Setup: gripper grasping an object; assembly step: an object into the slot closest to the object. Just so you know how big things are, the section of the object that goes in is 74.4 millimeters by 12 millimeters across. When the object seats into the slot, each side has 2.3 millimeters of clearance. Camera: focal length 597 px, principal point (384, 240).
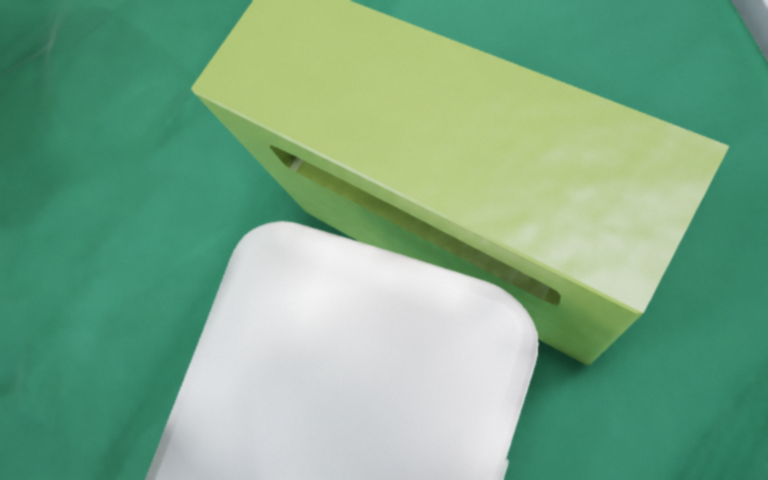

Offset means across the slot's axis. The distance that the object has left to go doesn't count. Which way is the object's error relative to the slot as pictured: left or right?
Right

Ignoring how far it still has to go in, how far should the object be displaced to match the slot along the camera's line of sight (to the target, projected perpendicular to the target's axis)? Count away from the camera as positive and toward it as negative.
+3 mm

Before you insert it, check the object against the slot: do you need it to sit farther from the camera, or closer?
Farther

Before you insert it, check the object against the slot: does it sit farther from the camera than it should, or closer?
Closer

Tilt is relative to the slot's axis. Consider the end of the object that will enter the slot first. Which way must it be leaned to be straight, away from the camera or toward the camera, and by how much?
Away from the camera, 2°

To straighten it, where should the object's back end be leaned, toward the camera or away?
It should be leaned toward the camera.

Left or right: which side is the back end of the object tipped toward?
Right
